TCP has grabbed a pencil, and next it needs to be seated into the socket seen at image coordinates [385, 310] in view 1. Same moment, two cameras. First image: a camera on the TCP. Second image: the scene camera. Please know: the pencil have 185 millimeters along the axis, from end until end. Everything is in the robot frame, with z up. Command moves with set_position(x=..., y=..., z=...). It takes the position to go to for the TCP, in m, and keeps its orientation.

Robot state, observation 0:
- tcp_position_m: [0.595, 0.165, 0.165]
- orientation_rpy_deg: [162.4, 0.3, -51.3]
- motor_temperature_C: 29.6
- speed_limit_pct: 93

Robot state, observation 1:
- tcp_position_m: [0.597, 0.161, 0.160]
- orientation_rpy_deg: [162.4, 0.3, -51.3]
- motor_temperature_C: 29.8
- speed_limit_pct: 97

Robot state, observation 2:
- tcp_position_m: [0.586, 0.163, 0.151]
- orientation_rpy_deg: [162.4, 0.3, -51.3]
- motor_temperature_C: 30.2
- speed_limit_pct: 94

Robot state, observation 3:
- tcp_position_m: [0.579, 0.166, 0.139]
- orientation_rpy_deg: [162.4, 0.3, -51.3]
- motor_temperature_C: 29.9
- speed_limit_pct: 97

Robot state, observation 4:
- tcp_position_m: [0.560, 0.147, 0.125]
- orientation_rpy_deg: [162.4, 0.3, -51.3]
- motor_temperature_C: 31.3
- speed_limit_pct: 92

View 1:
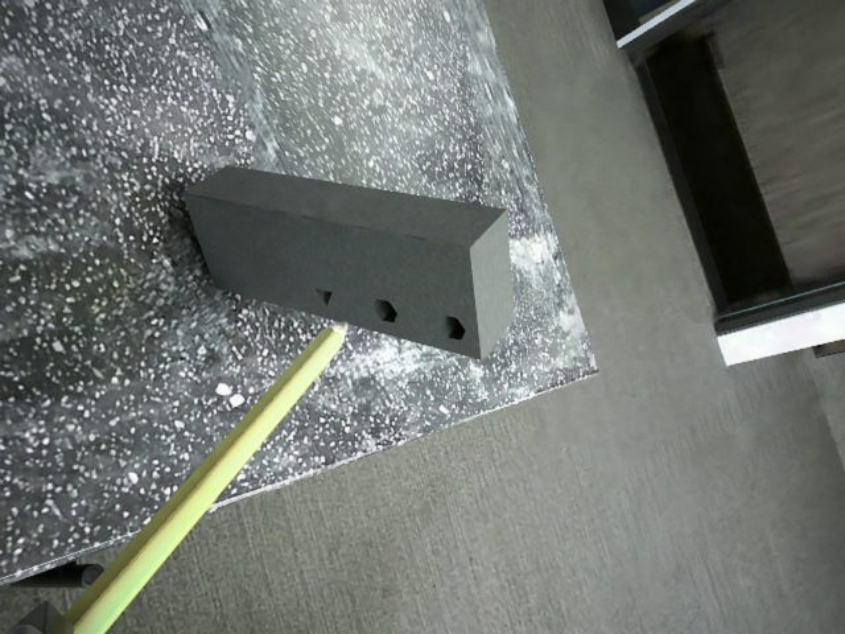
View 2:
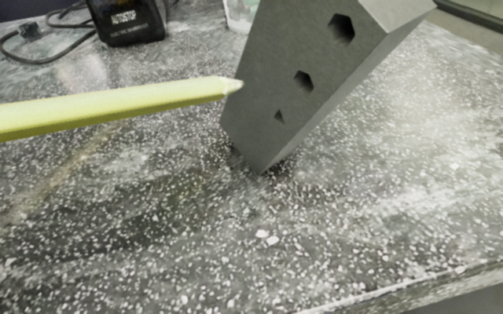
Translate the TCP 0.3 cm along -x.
set_position(x=0.557, y=0.147, z=0.125)
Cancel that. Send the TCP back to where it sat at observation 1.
set_position(x=0.597, y=0.161, z=0.160)
